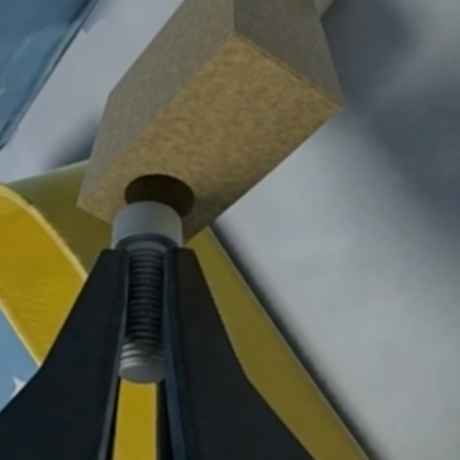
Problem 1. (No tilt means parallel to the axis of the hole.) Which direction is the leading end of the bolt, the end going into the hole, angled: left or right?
left
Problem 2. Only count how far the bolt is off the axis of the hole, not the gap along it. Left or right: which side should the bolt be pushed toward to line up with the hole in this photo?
right
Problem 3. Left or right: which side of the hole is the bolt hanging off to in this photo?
left
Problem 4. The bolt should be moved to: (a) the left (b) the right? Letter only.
b
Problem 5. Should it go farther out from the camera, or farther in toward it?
Farther in toward the camera, 3 mm.
